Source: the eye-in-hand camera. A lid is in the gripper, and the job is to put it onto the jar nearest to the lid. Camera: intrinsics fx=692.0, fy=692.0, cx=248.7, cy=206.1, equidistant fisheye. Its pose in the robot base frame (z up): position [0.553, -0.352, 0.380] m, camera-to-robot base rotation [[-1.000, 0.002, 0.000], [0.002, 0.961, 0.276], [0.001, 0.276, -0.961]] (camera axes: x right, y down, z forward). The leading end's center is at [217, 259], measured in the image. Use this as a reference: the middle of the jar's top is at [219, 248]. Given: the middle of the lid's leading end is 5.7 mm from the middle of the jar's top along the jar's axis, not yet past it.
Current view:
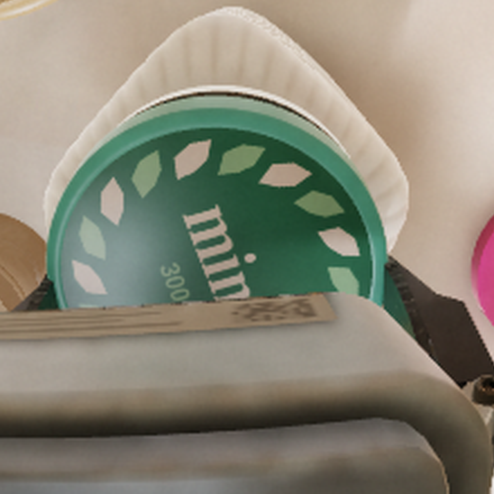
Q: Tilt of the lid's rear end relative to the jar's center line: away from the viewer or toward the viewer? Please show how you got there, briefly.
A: If it were straight, the lid would be seen about 21° from end-on
It's seen about 26° from end-on
Its rear end leans 26 - 21 = 5° away from the viewer, so its leading end points toward the viewer
Final answer: Away
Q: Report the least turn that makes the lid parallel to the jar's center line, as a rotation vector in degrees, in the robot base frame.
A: [5, 1, 0]
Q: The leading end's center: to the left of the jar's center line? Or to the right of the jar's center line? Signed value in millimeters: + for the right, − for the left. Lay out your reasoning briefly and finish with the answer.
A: Leading end at [217, 259], jar at [219, 248]
Gap along the axis ≈ 5.7 mm
Pushed straight on, it lands at [218, 252]
Its miss has a component of 0.8 px to the left
Scale that way ≈ 3.66 px/mm
Offset = 0.8 / 3.66 = 0.2 mm
Final answer: -0.2
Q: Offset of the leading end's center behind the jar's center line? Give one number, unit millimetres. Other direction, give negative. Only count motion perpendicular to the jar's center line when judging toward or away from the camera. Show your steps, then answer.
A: Leading end at [217, 259], jar at [219, 248]
Gap along the axis ≈ 5.7 mm
Pushed straight on, it lands at [218, 252]
Its miss has a component of 4.2 px away from the viewer
Scale that way ≈ 3.45 px/mm
Offset = 4.2 / 3.45 = 1.2 mm
Final answer: 1.2
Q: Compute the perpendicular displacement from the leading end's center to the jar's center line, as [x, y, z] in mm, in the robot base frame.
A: [-0.4, -1.2, 0.0]
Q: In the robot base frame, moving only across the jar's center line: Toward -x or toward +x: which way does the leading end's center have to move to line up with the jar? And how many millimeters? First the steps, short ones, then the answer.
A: Move to the right ≈ 0.2 mm, along [-0.99, 0.13, 0.00]
Move away from the viewer ≈ -1.2 mm, along [0.13, 0.99, 0.00]
x: 0.2 × -0.99 + -1.2 × 0.13 = -0.4 mm
Final answer: -x, 0.4 mm
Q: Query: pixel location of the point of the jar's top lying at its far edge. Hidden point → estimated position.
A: [203, 383]
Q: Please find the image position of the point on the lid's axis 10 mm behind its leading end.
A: [216, 276]
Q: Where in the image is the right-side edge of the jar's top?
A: [374, 266]
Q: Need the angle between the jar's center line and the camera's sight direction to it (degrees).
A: 20 degrees
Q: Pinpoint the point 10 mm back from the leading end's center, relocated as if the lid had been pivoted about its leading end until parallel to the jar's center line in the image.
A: [215, 273]
